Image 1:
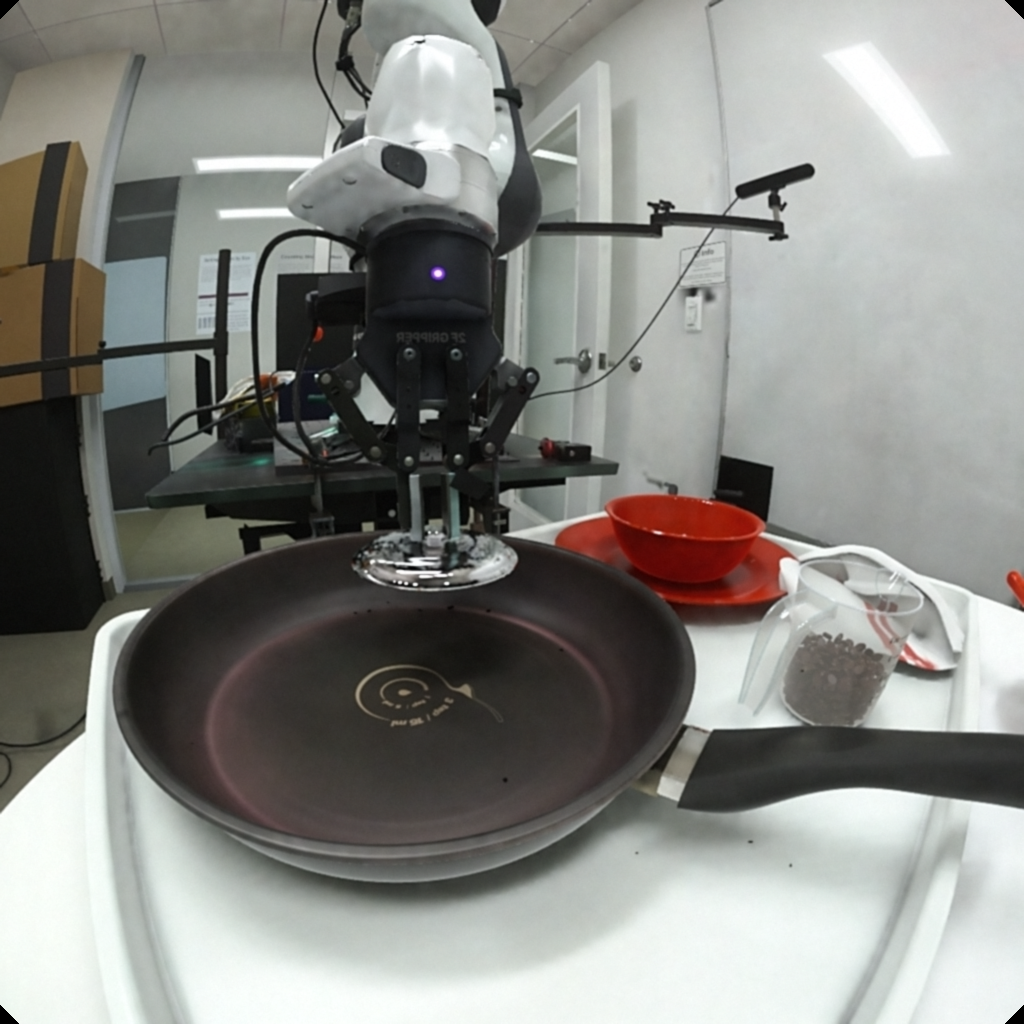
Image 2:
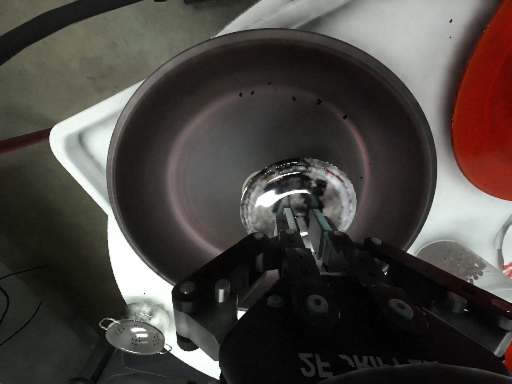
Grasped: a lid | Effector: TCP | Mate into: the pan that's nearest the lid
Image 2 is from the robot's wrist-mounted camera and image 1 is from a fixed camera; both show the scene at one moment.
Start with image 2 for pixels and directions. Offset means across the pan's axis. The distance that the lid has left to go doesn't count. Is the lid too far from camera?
No
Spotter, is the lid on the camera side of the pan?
Yes
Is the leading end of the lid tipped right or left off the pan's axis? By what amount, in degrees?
0°
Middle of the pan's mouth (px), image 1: (399, 614)
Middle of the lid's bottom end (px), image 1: (434, 558)
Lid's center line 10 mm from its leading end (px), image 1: (434, 542)
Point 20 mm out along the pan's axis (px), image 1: (397, 580)
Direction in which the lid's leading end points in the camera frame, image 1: [-0.02, 0.97, 0.25]
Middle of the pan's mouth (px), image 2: (266, 221)
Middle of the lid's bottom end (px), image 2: (296, 211)
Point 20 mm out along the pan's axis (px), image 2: (267, 234)
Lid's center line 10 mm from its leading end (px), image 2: (298, 218)
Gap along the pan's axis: 21 mm
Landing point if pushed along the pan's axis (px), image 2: (293, 199)
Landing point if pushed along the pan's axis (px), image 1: (435, 590)
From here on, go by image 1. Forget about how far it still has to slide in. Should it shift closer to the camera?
Yes
